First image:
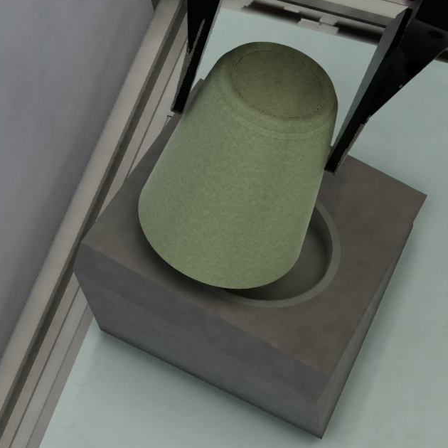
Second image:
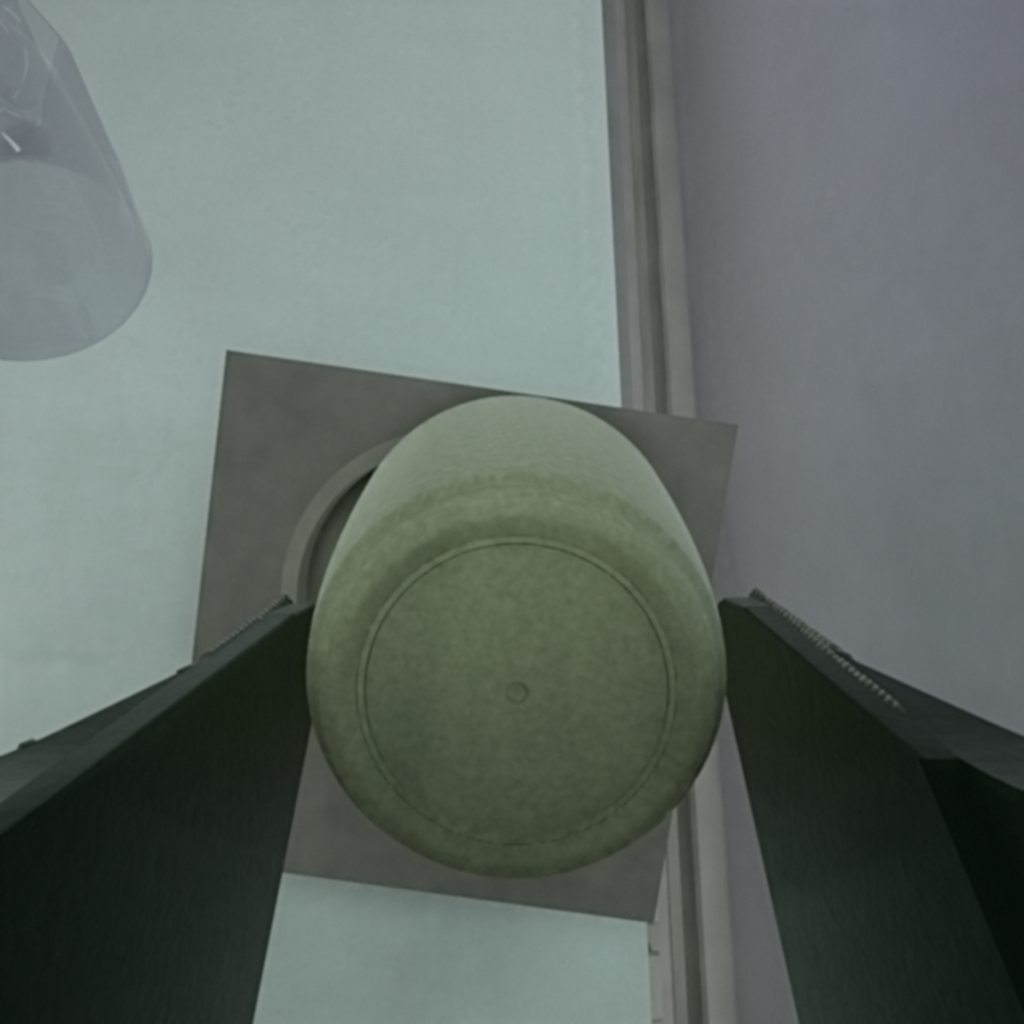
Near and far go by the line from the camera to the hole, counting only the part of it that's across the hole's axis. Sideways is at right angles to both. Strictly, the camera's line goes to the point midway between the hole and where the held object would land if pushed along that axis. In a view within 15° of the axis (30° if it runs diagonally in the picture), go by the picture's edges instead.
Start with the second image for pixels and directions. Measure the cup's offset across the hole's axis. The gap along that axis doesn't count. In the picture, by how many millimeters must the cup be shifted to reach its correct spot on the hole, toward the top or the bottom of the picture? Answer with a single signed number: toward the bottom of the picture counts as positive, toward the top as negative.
+12.5 mm
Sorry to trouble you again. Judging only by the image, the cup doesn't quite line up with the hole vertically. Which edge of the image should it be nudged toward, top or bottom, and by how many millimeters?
Bottom, 12.5 mm
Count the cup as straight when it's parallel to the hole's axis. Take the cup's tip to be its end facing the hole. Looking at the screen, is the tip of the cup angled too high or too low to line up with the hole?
Too high
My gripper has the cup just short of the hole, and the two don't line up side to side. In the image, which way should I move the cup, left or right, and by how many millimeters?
Left, 16.3 mm
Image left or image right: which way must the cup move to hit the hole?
Image left
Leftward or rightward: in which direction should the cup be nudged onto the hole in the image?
Leftward
